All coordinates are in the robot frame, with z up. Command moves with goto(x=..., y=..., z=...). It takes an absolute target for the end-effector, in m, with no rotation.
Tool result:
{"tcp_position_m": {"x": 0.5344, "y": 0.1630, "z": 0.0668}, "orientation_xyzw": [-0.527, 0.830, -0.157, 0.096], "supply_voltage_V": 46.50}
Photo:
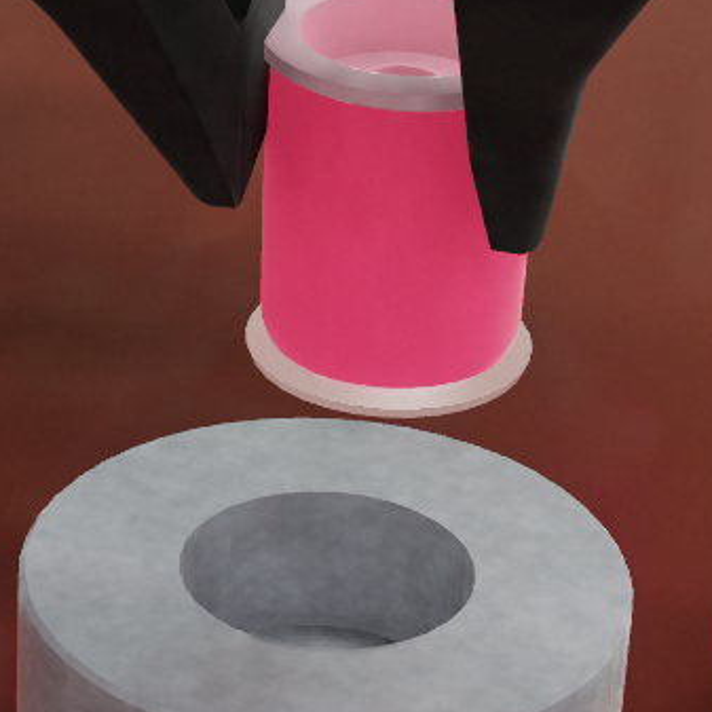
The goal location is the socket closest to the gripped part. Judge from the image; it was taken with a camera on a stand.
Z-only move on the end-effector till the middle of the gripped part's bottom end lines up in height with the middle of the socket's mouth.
goto(x=0.5344, y=0.1630, z=0.0453)

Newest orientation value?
[-0.527, 0.830, -0.157, 0.096]

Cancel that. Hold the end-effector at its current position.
goto(x=0.5344, y=0.1630, z=0.0668)
